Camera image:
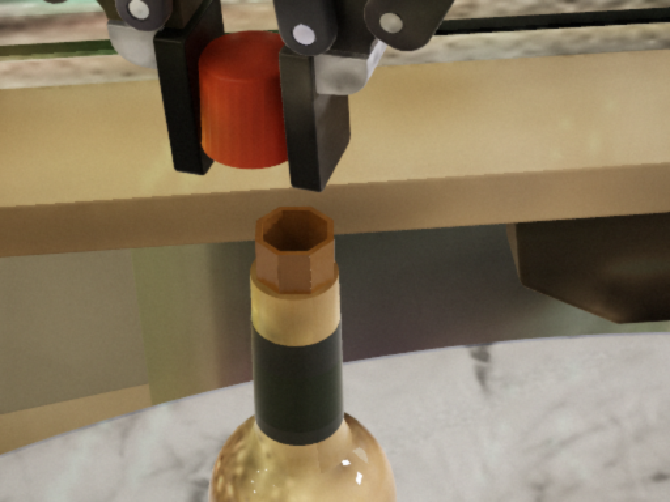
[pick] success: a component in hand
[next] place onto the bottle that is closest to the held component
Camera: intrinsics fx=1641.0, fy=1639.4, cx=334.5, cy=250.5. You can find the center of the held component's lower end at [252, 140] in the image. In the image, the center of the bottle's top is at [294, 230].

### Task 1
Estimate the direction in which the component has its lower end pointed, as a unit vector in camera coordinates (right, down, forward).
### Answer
[0.02, 0.80, 0.60]
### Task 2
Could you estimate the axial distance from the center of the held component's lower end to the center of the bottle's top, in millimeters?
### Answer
20.1 mm
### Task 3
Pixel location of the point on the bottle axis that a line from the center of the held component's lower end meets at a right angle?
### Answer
[291, 158]
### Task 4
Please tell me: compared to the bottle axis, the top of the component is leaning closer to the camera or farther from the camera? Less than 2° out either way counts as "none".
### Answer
Farther
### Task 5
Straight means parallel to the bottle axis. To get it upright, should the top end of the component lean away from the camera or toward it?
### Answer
toward
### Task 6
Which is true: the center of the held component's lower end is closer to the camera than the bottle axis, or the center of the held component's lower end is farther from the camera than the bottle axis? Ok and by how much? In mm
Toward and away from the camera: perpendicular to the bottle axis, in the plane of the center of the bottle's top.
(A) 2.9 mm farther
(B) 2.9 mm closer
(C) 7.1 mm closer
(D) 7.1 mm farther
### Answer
D
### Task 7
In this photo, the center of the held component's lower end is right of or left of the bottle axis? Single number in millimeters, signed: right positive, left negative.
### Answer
-8.4
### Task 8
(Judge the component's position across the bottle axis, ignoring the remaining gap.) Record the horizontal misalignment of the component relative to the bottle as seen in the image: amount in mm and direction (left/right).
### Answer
8.4 mm left
